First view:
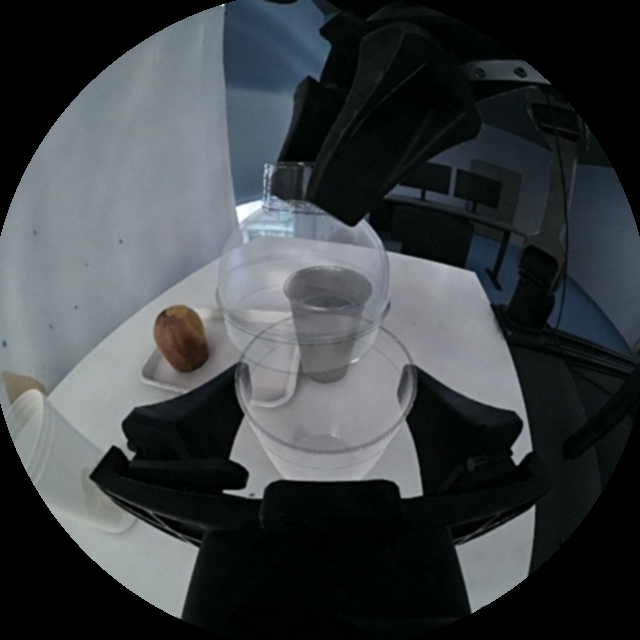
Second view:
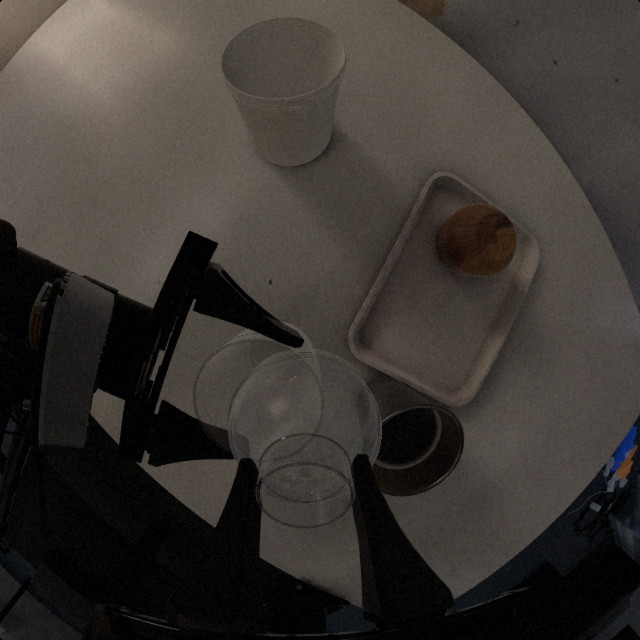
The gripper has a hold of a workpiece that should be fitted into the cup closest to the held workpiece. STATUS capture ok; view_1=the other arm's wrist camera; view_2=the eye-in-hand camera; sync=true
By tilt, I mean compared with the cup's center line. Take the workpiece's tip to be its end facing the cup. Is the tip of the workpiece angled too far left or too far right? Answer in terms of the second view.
Too far left
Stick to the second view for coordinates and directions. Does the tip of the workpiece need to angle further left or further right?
Further right
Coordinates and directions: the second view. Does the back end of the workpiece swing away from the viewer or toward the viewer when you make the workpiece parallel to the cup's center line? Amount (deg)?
toward, 6 degrees
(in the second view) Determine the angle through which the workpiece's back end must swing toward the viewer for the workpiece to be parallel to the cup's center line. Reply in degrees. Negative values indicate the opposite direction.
6
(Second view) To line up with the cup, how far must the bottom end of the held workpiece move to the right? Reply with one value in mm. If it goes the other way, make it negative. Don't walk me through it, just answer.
-30
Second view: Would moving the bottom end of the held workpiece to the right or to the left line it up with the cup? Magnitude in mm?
left, 30 mm
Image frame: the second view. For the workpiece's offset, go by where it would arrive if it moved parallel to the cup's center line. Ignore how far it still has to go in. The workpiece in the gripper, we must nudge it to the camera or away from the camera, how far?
Away from the camera, 7 mm.
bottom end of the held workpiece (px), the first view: (301, 317)
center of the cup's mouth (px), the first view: (326, 365)
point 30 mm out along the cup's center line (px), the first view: (328, 312)
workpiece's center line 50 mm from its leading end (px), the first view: (308, 223)
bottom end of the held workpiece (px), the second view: (305, 410)
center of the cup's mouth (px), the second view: (256, 405)
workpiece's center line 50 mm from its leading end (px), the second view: (305, 460)
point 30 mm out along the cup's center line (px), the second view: (248, 425)
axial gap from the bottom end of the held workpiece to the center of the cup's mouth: 7 mm
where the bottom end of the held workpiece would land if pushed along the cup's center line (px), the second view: (305, 405)
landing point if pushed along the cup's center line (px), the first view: (302, 327)
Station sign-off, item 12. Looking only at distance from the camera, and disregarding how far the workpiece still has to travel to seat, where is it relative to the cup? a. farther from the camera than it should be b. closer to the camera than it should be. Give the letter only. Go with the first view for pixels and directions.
a
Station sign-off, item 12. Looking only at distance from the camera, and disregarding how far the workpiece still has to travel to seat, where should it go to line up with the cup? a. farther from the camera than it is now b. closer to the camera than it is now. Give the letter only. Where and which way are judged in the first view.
b
